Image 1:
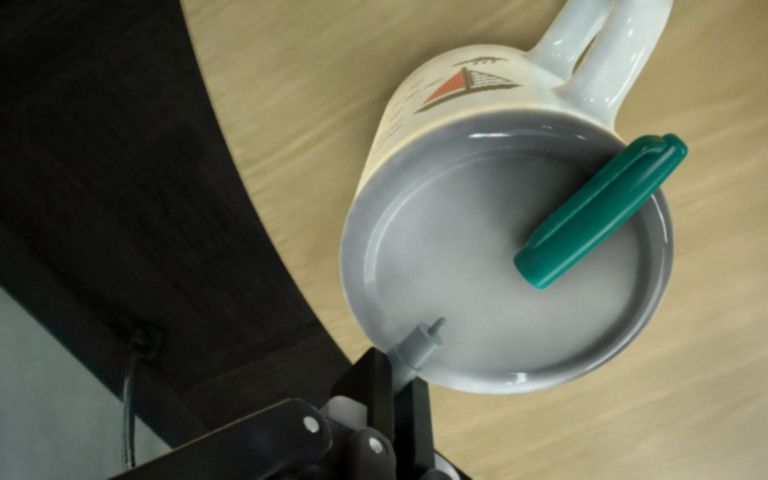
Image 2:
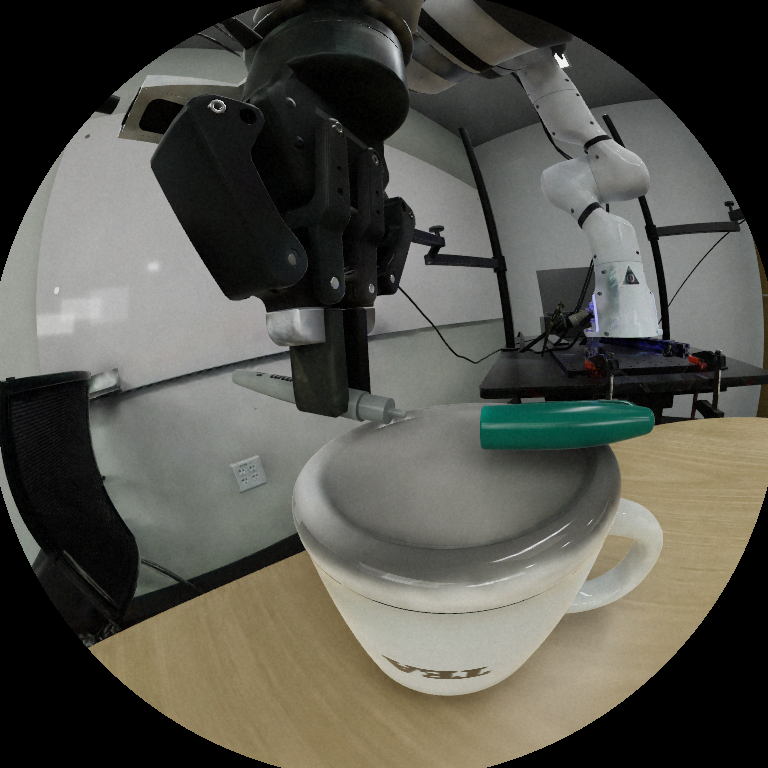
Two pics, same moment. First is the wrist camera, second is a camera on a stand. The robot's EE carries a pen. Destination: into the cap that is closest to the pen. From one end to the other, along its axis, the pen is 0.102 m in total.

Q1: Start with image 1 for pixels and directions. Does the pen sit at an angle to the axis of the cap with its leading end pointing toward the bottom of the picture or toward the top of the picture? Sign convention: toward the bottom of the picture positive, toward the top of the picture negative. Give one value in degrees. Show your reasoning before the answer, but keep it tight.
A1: Leading end at [445, 318]
20 mm back along its center line: [401, 364]
If it were straight, that would be at [402, 357]
The difference has a component of 5.3 px toward the bottom of the picture
At about 3.34 px/mm, that's 5.3 / 3.34 = 1.6 mm
Its rear end leans asin(1.6 / 20) = 5° that way, so its leading end points toward the top of the picture
Answer: -5
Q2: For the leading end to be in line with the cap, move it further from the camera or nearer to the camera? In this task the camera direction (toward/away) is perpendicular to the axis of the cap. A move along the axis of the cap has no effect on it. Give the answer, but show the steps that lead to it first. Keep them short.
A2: Image 1: leading end at [445, 318], cap at [528, 272]
Image 2: leading end at [406, 415], cap at [483, 427]
Let g be the gap along the axis, d the offset away from image 1's camera, and s the offset downward in image 1
s ≈ -5.8 mm
In image 1 it looks 26.8 mm out along the axis: 0.95 g - 0.32 d - 0.01 s = 26.8
In image 2 it looks -4.2 mm across the axis (down is positive): 0.99 d - 0.12 s = -4.2
Solving: g = 26.5 mm, d = -4.9 mm
Answer: further
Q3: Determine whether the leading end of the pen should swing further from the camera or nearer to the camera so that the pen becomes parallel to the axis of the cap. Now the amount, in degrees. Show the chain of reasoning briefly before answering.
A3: Leading end at [445, 318]
20 mm back along its center line: [401, 364]
If it were straight, that would be at [402, 357]
The difference has a component of 6.4 px nearer to the camera
At about 1.79 px/mm, that's 6.4 / 1.79 = 3.6 mm
Its rear end leans asin(3.6 / 20) = 10° that way, so its leading end points further from the camera
Answer: nearer, 10°
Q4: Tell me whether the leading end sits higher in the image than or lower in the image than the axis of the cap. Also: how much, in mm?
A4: higher, 5.8 mm
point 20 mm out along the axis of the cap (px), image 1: [479, 315]
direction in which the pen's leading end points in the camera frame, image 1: [0.63, -0.73, -0.26]
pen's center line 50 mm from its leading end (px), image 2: [299, 391]
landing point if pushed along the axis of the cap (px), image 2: [485, 414]
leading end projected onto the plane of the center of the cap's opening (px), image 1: [509, 260]
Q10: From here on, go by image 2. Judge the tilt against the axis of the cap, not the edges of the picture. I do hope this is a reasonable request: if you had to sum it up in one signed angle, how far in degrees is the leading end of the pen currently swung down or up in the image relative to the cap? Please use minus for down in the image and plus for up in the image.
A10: -11°
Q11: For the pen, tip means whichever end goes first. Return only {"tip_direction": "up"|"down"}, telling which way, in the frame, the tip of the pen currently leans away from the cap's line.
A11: {"tip_direction": "down"}
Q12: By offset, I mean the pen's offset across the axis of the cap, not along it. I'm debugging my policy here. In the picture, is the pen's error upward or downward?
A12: Upward
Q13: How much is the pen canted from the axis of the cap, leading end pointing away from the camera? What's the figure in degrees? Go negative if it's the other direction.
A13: 3
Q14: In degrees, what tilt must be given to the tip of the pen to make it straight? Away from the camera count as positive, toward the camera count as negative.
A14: -3°
